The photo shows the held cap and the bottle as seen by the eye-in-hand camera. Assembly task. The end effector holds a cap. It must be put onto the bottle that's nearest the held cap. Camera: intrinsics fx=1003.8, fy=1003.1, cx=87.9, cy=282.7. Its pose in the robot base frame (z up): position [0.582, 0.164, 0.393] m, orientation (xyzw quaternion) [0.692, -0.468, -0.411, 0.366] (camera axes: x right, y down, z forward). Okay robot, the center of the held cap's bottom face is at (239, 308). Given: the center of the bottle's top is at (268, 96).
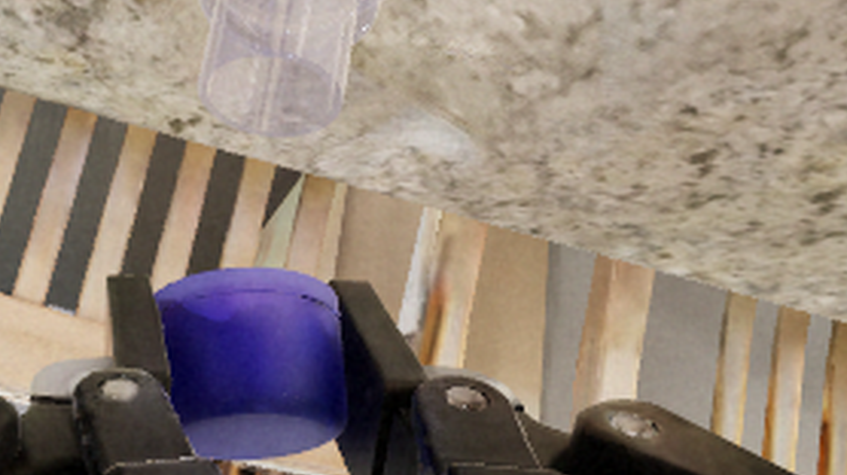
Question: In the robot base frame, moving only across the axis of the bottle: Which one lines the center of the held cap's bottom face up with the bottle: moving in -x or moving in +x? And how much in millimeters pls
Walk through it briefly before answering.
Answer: Move right ≈ -1.7 mm, along [0.29, -0.96, 0.00]
Move away from the camera ≈ -5.2 mm, along [-0.96, -0.29, 0.00]
x: -1.7 × 0.29 + -5.2 × -0.96 = 4.5 mm
=> +x, 4.5 mm
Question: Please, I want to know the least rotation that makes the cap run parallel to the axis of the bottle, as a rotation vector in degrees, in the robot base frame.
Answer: [-12, -4, 0]
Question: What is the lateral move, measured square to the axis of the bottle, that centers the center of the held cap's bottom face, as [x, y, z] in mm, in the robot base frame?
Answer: [4.4, 3.1, 0.0]
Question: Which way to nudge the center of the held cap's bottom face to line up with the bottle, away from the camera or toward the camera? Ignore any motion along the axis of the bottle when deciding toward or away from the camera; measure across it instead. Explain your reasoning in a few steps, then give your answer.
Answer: Leading end at (239, 308), bottle at (268, 96)
Gap along the axis ≈ 38.3 mm
Pushed straight on, it lands at (275, 114)
Its miss has a component of 17.2 px away from the camera
Scale that way ≈ 3.34 px/mm
Offset = 17.2 / 3.34 = 5.1 mm
=> toward
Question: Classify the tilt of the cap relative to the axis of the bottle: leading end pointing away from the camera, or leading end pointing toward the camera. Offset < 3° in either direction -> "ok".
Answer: ok
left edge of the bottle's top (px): (196, 84)
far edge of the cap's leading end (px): (232, 343)
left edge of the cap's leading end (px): (143, 310)
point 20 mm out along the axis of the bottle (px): (249, 194)
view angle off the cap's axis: 66°
